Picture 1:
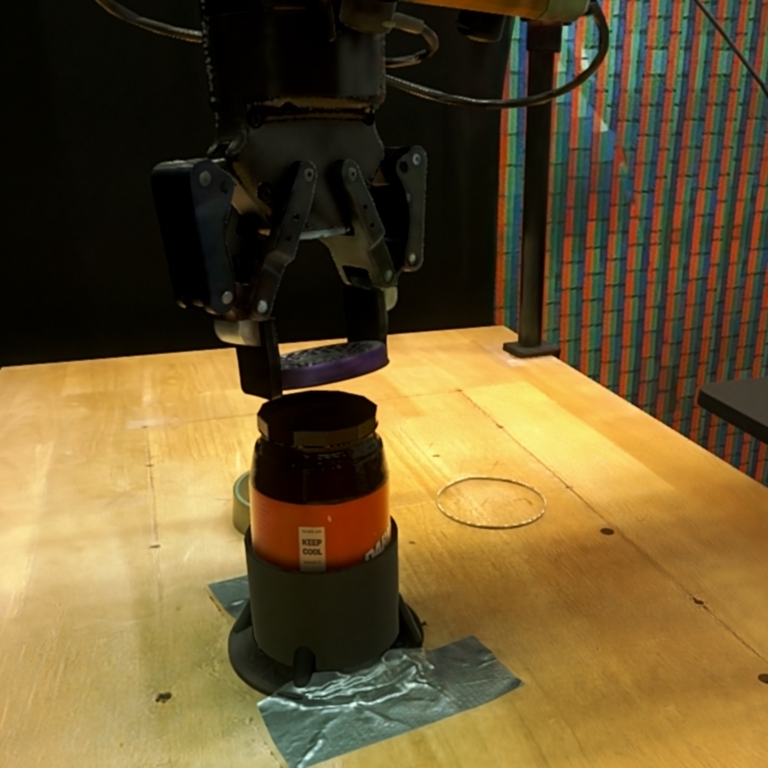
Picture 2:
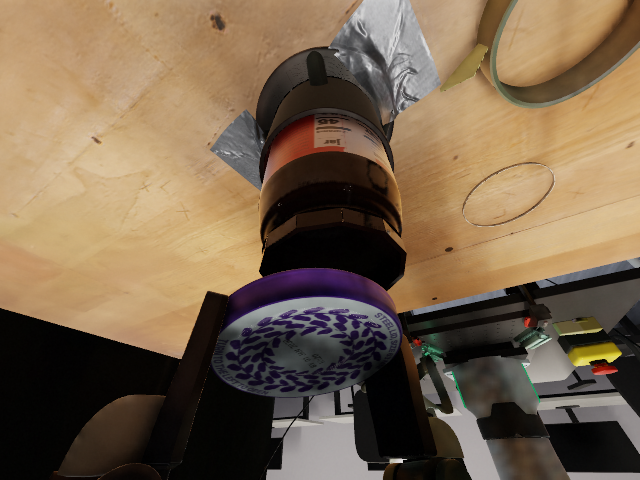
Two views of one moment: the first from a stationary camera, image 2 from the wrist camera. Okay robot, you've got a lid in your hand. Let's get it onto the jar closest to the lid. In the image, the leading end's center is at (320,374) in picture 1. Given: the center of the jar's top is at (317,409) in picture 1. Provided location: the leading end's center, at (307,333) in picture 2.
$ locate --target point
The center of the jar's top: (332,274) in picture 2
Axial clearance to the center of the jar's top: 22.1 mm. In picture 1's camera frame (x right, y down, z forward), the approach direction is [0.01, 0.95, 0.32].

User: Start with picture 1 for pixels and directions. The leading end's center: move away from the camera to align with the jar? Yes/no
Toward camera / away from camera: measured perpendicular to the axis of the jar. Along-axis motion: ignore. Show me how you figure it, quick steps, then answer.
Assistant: Picture 1: leading end at (320,374), jar at (317,409)
Picture 2: leading end at (307,333), jar at (332,274)
Let g be the gap along the axis, d the offset away from picture 1's camera, and s the offset to the right in picture 1
s ≈ 2.0 mm
In picture 1 it looks 16.7 mm out along the axis: 0.94 g + 0.35 d = 16.7
In picture 2 it looks -10.7 mm across the axis (right is positive): 0.97 d + 0.25 s = -10.7
Solving: g = 22.1 mm, d = -11.5 mm
Answer: Yes
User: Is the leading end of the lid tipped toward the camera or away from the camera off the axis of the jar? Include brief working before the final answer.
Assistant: If it were straight, the lid would be seen about 72° from end-on
It's seen about 81° from end-on
Its tail end leans 81 - 72 = 9° away from the camera, so its leading end points toward the camera
Answer: Toward
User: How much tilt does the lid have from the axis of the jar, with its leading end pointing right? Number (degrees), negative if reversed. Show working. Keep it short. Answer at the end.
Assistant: Leading end at (320,374)
10 mm back along its center line: (316,353)
If it were straight, that would be at (320,354)
The difference has a component of 3.2 px left
At about 2.13 px/mm, that's 3.2 / 2.13 = 1.5 mm
Its tail end leans asin(1.5 / 10) = 9° that way, so its leading end points right
Answer: +9
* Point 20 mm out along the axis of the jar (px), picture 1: (316,371)
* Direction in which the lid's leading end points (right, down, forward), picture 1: [0.17, 0.97, 0.18]
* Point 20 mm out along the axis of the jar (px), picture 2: (335,320)
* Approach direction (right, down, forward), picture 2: [-0.01, -0.74, 0.67]
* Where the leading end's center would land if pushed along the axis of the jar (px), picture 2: (308,281)
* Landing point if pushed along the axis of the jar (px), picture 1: (322,417)
